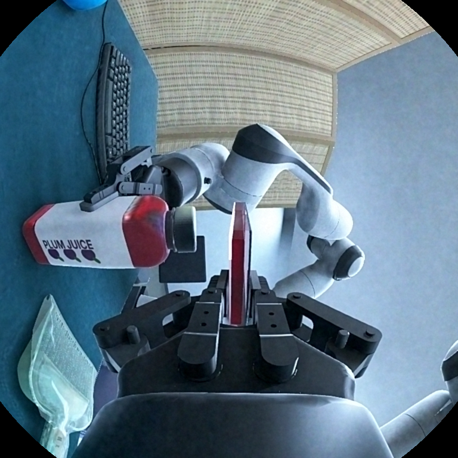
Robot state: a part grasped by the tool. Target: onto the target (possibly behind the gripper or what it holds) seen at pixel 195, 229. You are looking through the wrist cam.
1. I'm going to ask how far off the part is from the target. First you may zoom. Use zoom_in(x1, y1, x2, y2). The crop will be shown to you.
zoom_in(120, 170, 330, 380)
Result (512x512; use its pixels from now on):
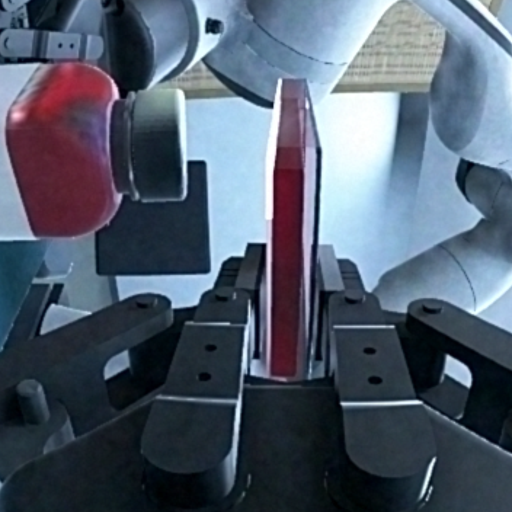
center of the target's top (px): [184, 144]
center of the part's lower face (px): [274, 207]
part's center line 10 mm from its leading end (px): [299, 208]
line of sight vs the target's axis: 88°
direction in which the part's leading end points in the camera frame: [-1.00, -0.02, 0.05]
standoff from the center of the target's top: 34.9 mm
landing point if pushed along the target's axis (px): [187, 211]
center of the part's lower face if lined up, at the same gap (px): [274, 142]
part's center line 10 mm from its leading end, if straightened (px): [299, 206]
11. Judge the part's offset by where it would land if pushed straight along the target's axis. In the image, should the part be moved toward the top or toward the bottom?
Top
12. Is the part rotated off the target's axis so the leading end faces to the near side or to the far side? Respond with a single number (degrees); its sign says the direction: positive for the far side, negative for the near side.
11
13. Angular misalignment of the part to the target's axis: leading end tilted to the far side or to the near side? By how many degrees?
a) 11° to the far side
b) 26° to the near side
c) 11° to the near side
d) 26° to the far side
a
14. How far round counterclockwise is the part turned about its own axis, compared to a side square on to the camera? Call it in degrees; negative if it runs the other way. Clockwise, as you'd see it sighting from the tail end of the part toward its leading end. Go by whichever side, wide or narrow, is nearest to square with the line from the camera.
23
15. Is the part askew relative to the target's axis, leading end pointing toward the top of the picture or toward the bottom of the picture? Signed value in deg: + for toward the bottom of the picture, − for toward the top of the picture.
-3
